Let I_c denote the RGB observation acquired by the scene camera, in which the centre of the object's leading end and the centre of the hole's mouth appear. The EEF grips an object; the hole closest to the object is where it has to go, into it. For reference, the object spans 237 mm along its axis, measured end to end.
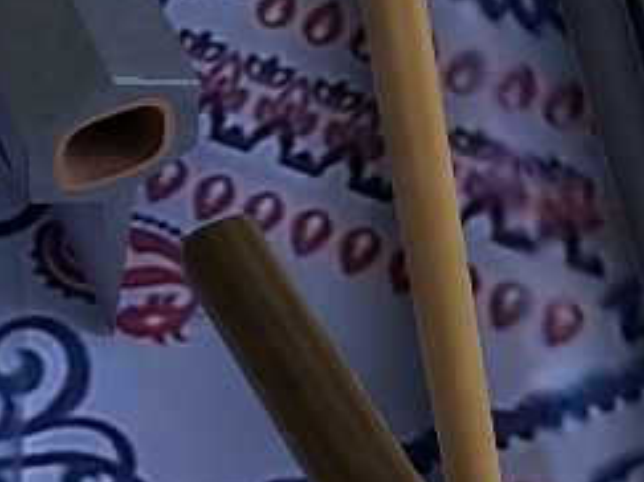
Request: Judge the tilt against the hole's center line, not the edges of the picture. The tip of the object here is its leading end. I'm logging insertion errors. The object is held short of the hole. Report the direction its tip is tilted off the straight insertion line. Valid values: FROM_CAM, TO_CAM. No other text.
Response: FROM_CAM
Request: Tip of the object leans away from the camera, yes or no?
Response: Yes
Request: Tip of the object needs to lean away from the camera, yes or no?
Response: No
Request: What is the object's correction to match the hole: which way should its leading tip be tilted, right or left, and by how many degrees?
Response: Right, 4 degrees
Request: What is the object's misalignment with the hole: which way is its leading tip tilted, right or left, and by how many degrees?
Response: Left, 4 degrees
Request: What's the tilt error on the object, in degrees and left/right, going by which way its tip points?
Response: 4° left
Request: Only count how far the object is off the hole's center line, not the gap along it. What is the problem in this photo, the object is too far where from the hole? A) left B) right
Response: B
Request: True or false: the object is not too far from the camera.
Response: True
